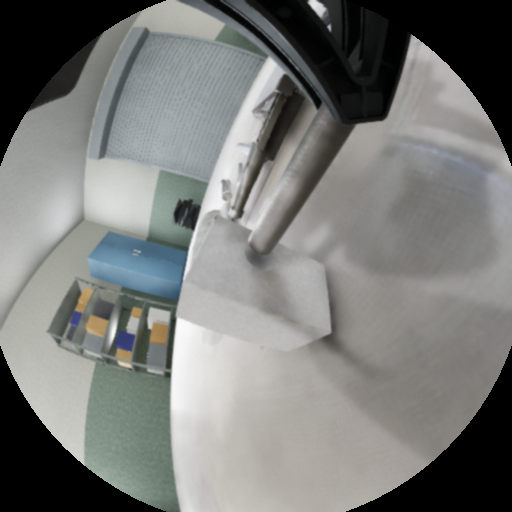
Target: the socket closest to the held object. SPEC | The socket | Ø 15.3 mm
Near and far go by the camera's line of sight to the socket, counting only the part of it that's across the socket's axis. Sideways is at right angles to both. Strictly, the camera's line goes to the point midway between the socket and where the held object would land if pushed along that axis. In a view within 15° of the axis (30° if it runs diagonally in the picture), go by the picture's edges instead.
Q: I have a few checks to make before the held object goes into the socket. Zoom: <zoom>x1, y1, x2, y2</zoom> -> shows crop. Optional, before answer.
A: <zoom>200, 150, 340, 290</zoom>
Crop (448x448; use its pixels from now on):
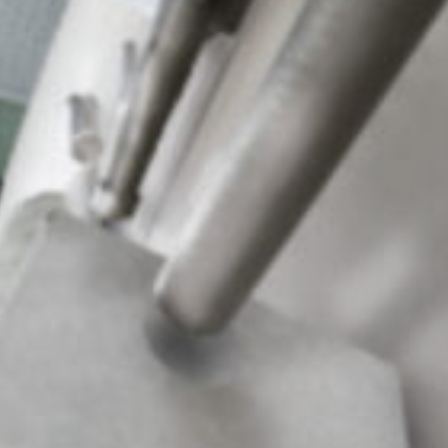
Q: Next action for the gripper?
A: Swing the held object's back end 3 degrees right, pivoting on its leading end. Move the held object 3 mm right and 2 mm away from the camera. Then guide it straight in.
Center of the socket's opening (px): x=195, y=338
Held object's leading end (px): x=192, y=306
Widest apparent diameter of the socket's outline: 113 px
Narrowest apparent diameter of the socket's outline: 75 px
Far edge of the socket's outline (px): x=215, y=309
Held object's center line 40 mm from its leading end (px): x=360, y=26
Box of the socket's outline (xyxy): [142, 294, 244, 385]
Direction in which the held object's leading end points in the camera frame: [-0.37, 0.61, 0.70]
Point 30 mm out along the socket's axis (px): x=321, y=169
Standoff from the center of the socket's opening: 6 mm
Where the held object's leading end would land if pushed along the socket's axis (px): x=173, y=332
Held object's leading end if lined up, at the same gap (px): x=214, y=312
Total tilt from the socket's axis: 4 degrees
